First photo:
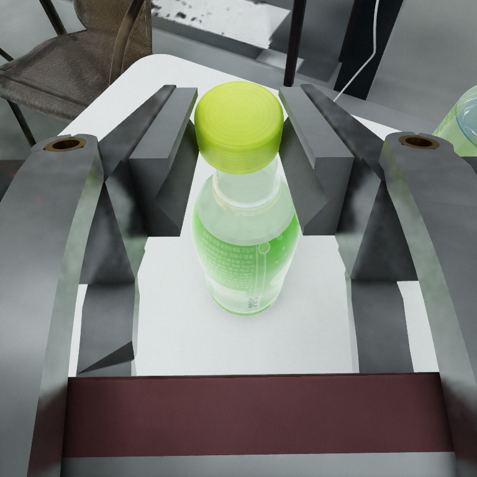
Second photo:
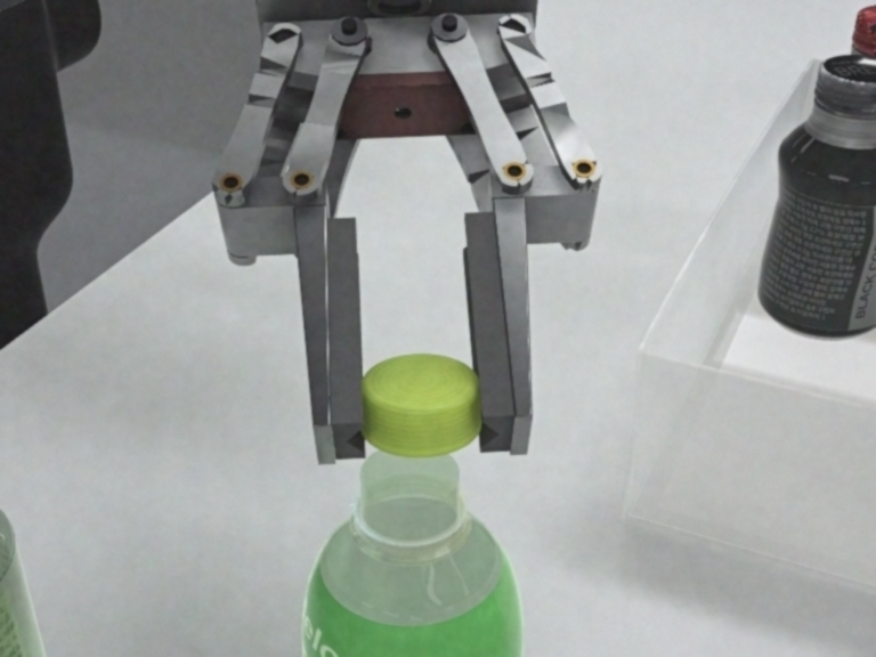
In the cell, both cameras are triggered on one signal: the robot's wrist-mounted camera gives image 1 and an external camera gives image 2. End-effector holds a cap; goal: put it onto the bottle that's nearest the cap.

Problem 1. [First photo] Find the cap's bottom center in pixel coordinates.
(238, 139)

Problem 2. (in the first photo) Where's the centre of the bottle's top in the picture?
(246, 161)

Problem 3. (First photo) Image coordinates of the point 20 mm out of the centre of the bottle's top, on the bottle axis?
(247, 123)

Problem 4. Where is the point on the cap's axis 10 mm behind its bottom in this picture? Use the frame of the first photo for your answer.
(238, 119)

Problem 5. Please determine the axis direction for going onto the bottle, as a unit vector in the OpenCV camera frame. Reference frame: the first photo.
[0.01, 0.45, 0.89]

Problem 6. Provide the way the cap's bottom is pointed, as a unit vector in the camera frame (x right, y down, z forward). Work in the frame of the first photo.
[0.00, 0.36, 0.93]

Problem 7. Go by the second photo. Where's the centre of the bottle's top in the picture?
(409, 473)

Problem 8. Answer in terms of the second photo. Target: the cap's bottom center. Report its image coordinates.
(420, 424)

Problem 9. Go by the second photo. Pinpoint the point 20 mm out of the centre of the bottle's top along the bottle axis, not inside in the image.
(408, 410)

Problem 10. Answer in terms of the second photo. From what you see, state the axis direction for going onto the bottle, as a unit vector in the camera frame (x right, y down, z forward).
[0.00, 0.84, 0.54]

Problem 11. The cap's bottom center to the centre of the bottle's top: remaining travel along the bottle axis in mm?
14.2 mm

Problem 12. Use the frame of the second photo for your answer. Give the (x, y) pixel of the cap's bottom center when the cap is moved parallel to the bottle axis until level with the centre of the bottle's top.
(421, 468)

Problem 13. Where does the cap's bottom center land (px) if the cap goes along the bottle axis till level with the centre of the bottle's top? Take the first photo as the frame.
(239, 164)

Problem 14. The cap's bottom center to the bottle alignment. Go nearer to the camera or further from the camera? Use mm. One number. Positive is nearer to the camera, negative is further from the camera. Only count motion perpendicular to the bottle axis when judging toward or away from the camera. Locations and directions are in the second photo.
1.8

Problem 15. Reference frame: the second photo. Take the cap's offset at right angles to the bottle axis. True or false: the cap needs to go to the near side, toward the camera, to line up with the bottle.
True

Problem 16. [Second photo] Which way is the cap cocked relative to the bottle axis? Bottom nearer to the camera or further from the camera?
nearer

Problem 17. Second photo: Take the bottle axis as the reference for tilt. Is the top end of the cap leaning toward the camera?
No

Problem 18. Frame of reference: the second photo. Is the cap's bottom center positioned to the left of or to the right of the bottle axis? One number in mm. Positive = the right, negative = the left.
3.0

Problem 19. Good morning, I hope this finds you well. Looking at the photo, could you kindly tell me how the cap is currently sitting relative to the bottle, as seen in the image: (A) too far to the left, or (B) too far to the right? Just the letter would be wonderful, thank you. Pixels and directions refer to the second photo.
B
